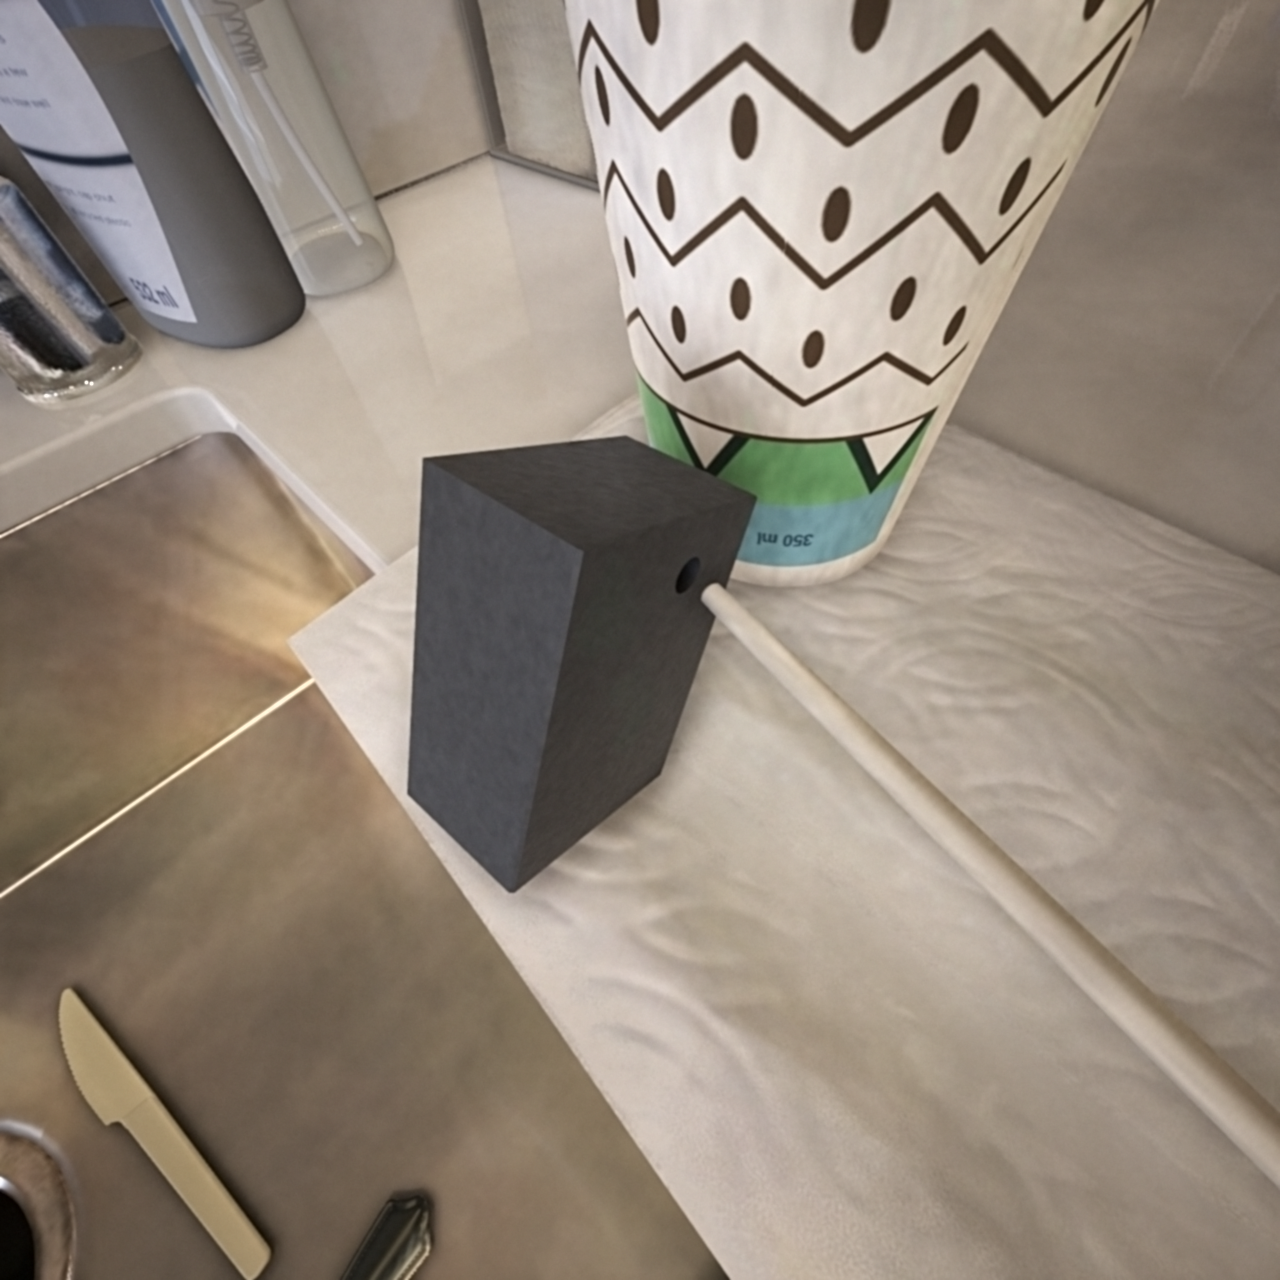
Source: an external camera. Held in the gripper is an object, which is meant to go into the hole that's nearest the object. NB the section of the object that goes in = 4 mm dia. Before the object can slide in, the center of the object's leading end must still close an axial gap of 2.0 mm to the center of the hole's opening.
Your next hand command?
Tilt the object's rear end 14 degrees up in the image, pivoting on its leading end. Move the object 0.44 cm toward the camera. Then push it straight in.

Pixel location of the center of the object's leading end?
(707, 589)

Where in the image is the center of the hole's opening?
(687, 575)

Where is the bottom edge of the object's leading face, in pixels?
(699, 598)

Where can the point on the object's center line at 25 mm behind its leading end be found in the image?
(833, 712)

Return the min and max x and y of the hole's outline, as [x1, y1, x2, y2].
[675, 557, 700, 593]

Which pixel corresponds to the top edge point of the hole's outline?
(698, 557)

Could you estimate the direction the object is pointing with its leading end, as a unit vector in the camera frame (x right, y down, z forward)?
[-0.62, -0.68, 0.40]

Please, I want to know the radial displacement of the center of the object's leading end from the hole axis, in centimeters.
0.44
